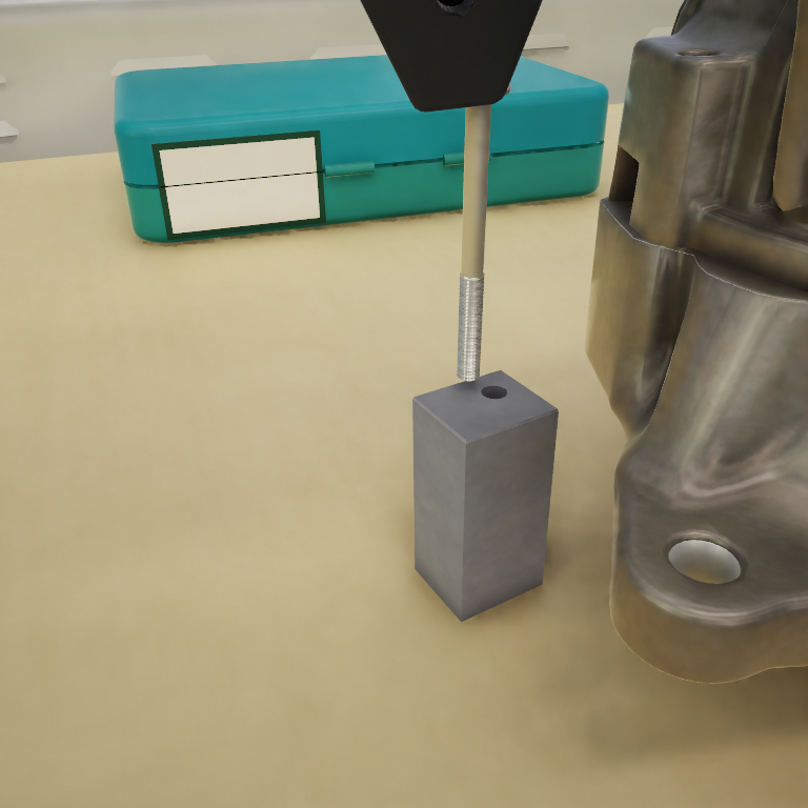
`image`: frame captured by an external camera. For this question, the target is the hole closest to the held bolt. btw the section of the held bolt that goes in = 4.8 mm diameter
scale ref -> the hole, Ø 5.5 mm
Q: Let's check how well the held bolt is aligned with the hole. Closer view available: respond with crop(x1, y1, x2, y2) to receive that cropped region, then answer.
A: crop(360, 260, 550, 450)
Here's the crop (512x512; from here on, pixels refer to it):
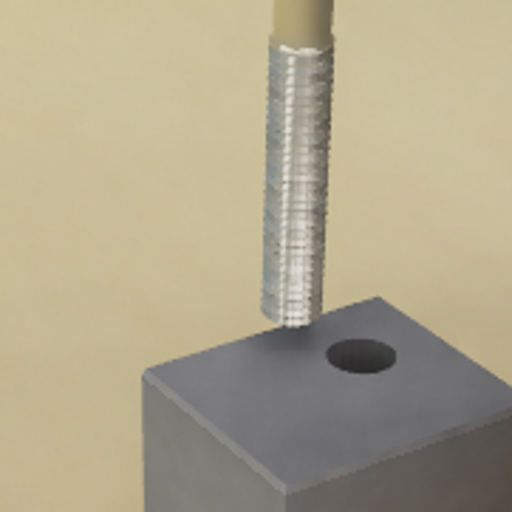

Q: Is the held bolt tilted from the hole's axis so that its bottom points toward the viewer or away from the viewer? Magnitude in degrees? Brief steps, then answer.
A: If it were straight, the held bolt would be seen about 61° from end-on
It's seen about 55° from end-on
Its top leans 61 - 55 = 6° toward the viewer, so its bottom points away from the viewer
Answer: Away, 6°

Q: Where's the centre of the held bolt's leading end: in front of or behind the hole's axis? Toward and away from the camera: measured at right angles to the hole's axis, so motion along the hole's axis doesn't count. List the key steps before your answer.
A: Bottom at (291, 315), hole at (361, 355)
Gap along the axis ≈ 2.2 mm
Pushed straight in, it lands at (290, 340)
Its miss has a component of 13.0 px away from the viewer
Scale that way ≈ 6.37 px/mm
Offset = 13.0 / 6.37 = 2.0 mm
Answer: Behind

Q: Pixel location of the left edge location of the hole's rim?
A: (325, 354)

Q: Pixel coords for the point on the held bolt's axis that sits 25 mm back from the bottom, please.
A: (302, 27)

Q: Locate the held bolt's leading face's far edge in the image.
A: (292, 298)

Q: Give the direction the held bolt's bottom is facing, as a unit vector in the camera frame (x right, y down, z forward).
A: [0.02, 0.80, 0.60]

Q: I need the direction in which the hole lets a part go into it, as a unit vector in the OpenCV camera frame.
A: [0.02, 0.86, 0.51]

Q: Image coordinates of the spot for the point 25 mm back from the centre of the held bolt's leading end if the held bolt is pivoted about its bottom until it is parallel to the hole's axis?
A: (299, 12)
